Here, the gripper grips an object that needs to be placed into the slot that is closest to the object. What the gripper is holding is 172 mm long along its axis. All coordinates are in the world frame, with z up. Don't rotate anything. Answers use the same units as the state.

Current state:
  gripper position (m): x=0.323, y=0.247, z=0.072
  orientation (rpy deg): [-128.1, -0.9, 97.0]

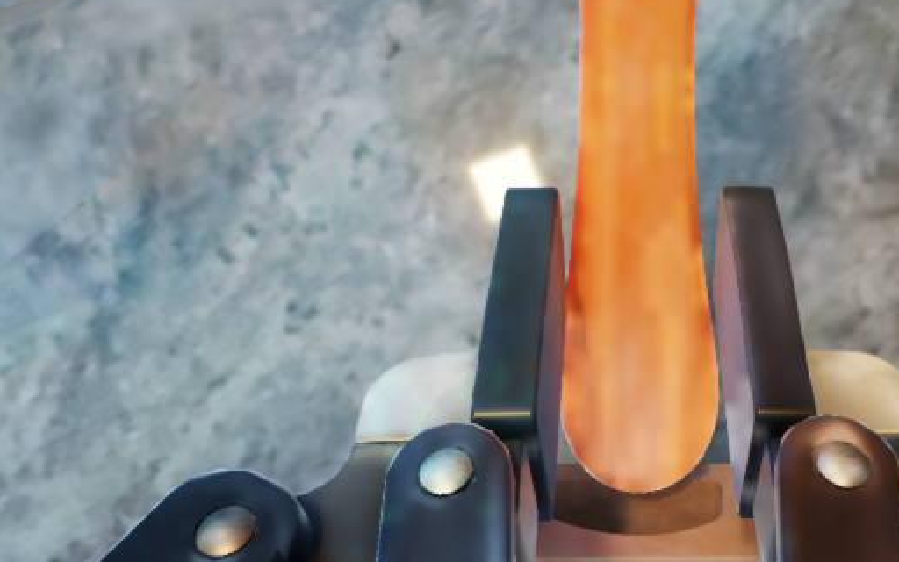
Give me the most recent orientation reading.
[-128.1, -0.9, 97.0]
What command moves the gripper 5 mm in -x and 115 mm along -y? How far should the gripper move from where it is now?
x=-0.005, y=-0.115, z=0.000
